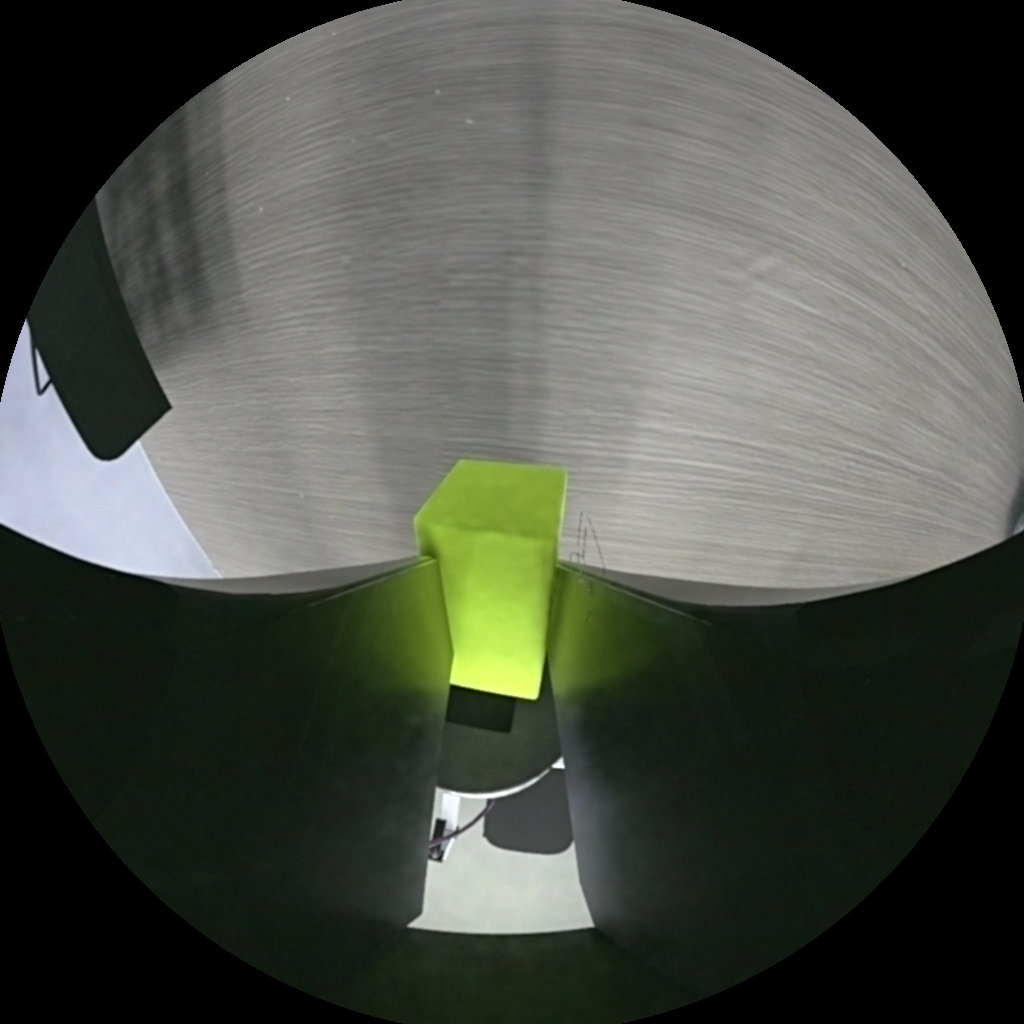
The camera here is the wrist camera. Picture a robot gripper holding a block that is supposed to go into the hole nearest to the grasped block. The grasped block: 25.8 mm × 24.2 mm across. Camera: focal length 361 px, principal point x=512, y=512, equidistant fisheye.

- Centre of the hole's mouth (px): x=474, y=683
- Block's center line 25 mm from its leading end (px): x=499, y=589
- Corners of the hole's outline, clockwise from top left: x=444, y=636, x=524, y=650, x=510, y=733, x=420, y=715
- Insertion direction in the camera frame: [-0.02, 0.73, 0.68]
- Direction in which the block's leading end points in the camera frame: [-0.02, 0.85, 0.52]
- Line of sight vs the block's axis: 36 degrees
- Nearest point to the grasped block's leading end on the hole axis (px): x=468, y=652
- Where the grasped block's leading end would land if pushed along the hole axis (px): x=500, y=684

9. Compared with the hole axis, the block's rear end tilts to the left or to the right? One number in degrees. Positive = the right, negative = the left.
1

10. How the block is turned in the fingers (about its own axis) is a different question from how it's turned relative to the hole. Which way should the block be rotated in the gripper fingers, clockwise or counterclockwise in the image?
Counterclockwise

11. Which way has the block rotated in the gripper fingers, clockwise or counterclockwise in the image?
Clockwise

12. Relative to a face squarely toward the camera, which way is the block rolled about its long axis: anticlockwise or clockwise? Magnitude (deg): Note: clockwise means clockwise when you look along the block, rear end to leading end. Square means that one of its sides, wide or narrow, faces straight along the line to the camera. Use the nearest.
13 degrees clockwise

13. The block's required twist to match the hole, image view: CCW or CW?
CCW

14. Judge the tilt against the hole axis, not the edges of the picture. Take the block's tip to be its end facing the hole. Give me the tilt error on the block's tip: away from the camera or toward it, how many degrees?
Toward the camera, 11°
